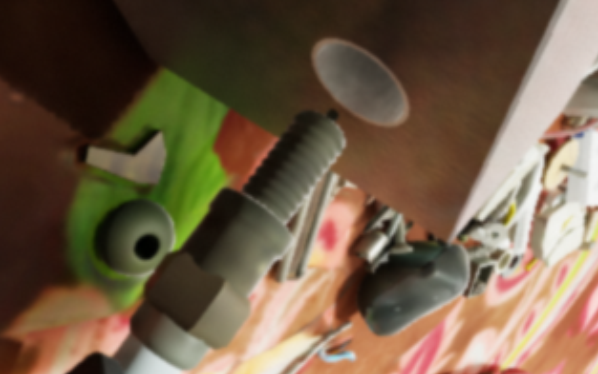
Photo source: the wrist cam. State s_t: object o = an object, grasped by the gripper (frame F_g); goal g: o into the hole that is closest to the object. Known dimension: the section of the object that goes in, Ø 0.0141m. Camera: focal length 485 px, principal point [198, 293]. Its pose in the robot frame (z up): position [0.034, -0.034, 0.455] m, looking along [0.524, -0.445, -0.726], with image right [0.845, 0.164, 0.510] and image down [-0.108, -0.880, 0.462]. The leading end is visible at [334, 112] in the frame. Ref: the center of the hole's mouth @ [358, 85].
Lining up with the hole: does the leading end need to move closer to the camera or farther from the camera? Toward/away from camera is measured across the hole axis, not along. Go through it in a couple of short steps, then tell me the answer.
Leading end at [334, 112], hole at [358, 85]
Gap along the axis ≈ 2.8 mm
Pushed straight in, it lands at [346, 98]
Its miss has a component of 17.3 px farther from the camera
Scale that way ≈ 3.17 px/mm
Offset = 17.3 / 3.17 = 5.5 mm
So: closer
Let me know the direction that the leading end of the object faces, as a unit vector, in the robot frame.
[0.59, 0.80, -0.07]
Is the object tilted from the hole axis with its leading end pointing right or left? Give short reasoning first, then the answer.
Leading end at [334, 112]
30 mm back along its center line: [221, 265]
If it were straight, that would be at [212, 259]
The difference has a component of 10.3 px right
At about 6.32 px/mm, that's 10.3 / 6.32 = 1.6 mm
Its rear end leans asin(1.6 / 30) = 3° that way, so its leading end points left
So: left
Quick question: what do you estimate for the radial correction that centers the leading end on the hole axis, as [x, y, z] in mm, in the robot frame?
[-2.8, 2.1, 4.2]
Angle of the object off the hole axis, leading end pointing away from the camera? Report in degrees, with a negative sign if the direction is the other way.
3
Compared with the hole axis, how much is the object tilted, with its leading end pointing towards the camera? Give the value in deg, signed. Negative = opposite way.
-3
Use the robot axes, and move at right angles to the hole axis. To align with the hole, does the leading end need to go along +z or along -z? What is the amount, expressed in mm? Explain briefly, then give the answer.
Move right ≈ 0.2 mm, along [0.59, -0.44, 0.67]
Move farther from the camera ≈ -5.5 mm, along [0.54, -0.40, -0.74]
z: 0.2 × 0.67 + -5.5 × -0.74 = 4.2 mm
So: +z, 4.2 mm
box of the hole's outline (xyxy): [315, 43, 404, 123]
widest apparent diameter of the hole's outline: 107 px
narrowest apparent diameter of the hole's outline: 53 px
